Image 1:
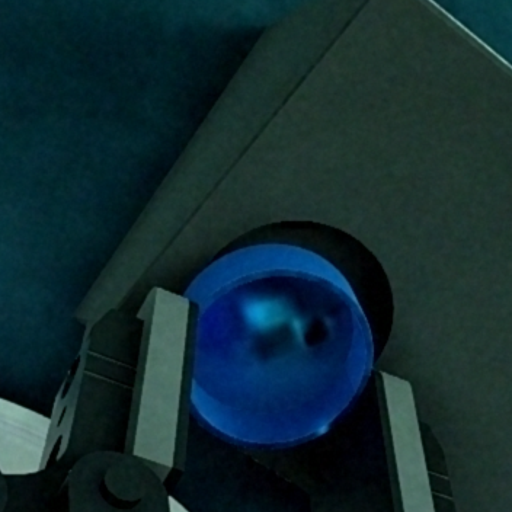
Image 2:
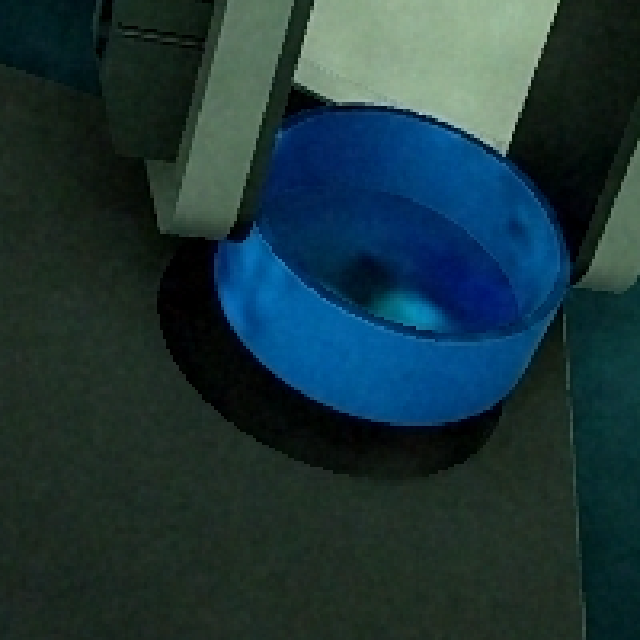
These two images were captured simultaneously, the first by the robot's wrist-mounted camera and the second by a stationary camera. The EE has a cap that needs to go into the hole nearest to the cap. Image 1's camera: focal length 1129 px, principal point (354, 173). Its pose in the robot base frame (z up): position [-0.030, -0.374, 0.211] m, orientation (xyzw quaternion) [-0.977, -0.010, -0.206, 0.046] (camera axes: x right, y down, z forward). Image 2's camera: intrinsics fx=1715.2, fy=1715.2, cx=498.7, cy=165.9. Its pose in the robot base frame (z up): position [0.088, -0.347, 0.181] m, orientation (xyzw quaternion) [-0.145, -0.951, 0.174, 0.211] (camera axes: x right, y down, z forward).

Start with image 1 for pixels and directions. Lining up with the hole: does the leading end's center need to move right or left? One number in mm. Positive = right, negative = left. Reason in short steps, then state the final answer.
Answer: Leading end at (267, 331), hole at (293, 315)
Gap along the axis ≈ 2.7 mm
Pushed straight in, it lands at (266, 323)
Its miss has a component of 27.7 px left
Scale that way ≈ 6.21 px/mm
Offset = 27.7 / 6.21 = 4.5 mm
Final answer: 4.5
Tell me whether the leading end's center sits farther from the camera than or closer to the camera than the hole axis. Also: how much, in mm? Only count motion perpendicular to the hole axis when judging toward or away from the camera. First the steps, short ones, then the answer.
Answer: Image 1: leading end at (267, 331), hole at (293, 315)
Image 2: leading end at (375, 299), hole at (336, 339)
Let g be the gap along the axis, d the offset away from image 1's camera, and s the offset to the right in image 1
s ≈ -4.5 mm
In image 1 it looks 1.9 mm out along the axis: 0.44 g + 0.9 d + 0.02 s = 1.9
In image 2 it looks 4.8 mm out along the axis: 0.78 g + 0.34 d - 0.53 s = 4.8
Solving: g = 2.7 mm, d = 0.9 mm
Final answer: 0.9 mm farther
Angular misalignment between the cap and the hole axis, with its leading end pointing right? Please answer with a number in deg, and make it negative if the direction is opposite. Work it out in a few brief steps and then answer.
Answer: Leading end at (267, 331)
10 mm back along its center line: (275, 359)
If it were straight, that would be at (270, 361)
The difference has a component of 5.5 px right
At about 6.65 px/mm, that's 5.5 / 6.65 = 0.8 mm
Its back end leans asin(0.8 / 10) = 5° that way, so its leading end points left
Final answer: -5
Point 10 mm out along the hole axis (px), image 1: (297, 343)
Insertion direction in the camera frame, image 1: [-0.12, -0.32, 0.94]
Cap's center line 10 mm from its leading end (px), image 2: (409, 220)
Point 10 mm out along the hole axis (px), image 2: (375, 257)
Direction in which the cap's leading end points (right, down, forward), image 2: [-0.35, 0.73, 0.59]
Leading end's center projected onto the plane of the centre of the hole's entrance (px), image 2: (364, 320)
